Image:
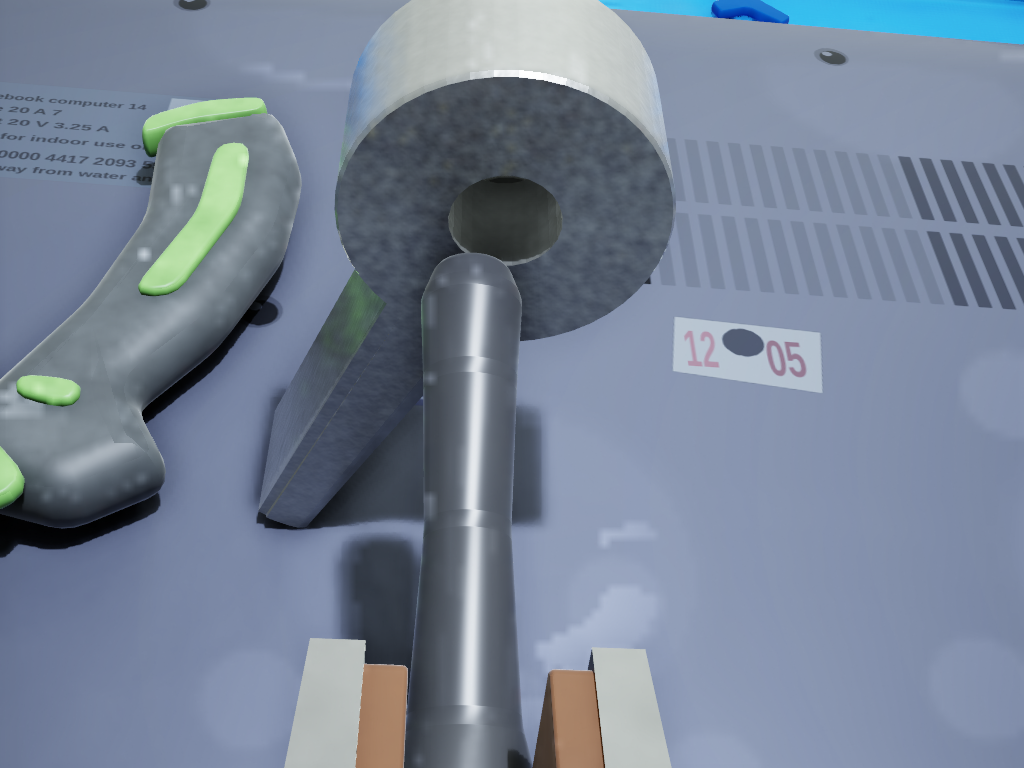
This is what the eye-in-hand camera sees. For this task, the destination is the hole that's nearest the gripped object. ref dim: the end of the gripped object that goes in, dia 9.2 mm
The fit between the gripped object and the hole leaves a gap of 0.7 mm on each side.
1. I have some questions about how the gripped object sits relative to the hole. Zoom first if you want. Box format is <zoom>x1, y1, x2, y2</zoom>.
<zoom>190, 60, 700, 570</zoom>
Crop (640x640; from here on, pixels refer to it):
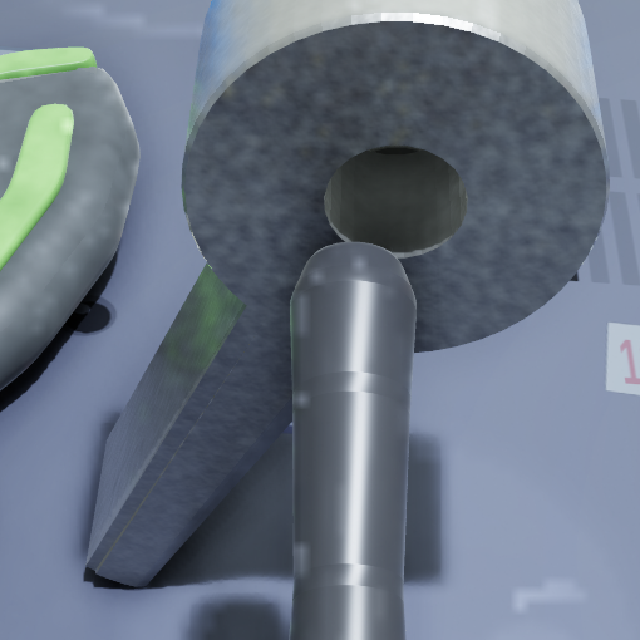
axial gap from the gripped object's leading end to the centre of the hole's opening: 2.5 mm
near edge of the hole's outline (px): (397, 145)
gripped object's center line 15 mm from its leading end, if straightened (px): (351, 399)
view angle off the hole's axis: 39 degrees
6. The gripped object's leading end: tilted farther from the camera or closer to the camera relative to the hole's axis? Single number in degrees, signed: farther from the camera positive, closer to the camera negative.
-17
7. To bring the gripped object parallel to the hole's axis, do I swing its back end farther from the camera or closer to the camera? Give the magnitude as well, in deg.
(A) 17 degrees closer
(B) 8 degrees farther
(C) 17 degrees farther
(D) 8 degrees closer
A
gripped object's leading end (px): (354, 255)
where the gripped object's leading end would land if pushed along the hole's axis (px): (354, 233)
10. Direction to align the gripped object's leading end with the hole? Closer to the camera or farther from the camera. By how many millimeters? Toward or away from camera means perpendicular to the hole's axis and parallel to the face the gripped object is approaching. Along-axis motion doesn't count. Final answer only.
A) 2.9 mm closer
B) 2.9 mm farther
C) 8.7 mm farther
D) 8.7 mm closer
A
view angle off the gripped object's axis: 58 degrees
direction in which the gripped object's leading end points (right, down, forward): [0.00, -0.90, 0.44]
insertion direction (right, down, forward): [-0.01, -0.72, 0.69]
